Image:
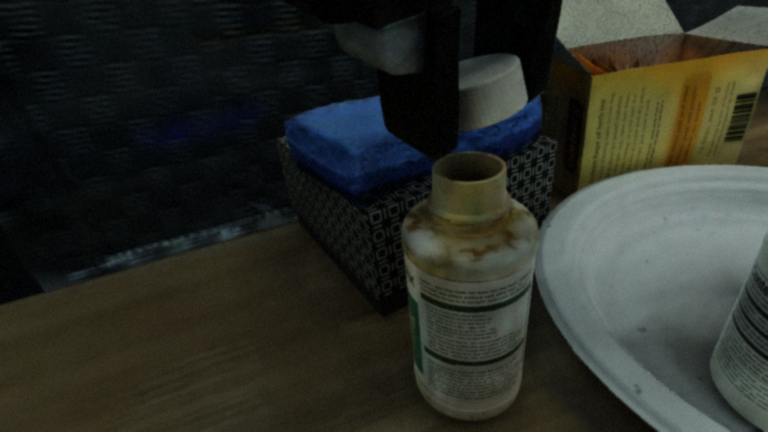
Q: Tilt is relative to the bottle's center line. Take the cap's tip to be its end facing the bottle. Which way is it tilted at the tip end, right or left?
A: right

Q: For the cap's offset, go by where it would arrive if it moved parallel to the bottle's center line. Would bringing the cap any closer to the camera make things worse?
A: No

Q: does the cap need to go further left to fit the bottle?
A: yes

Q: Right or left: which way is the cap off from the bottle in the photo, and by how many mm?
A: Right, 1.9 mm
